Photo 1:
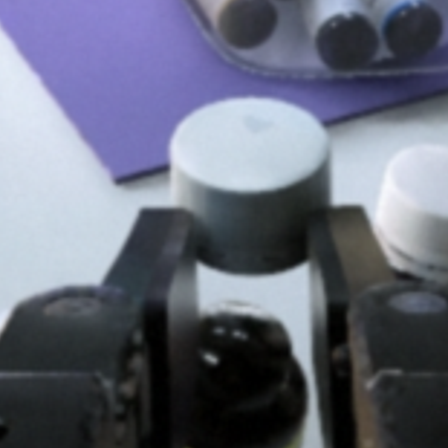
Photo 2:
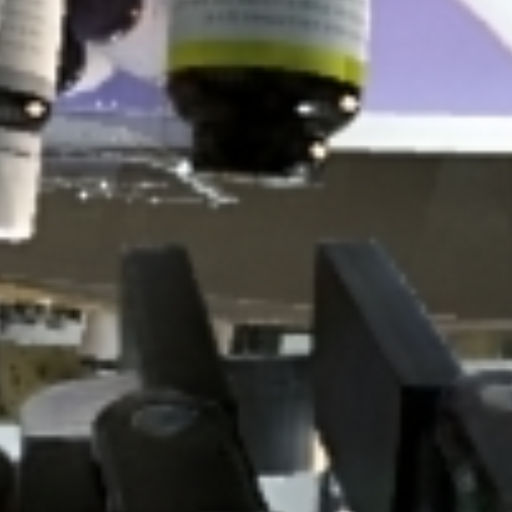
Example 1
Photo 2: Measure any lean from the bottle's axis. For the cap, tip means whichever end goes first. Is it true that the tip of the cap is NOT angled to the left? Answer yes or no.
no
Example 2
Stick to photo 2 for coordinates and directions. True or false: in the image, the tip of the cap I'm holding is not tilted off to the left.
False
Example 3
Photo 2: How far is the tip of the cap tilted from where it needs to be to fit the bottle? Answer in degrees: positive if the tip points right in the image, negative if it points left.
-7°
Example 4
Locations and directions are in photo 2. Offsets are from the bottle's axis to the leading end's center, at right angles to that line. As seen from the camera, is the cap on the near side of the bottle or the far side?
far
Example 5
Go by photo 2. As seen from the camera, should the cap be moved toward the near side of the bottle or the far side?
near
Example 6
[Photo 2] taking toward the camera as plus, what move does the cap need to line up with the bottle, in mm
+1.9 mm
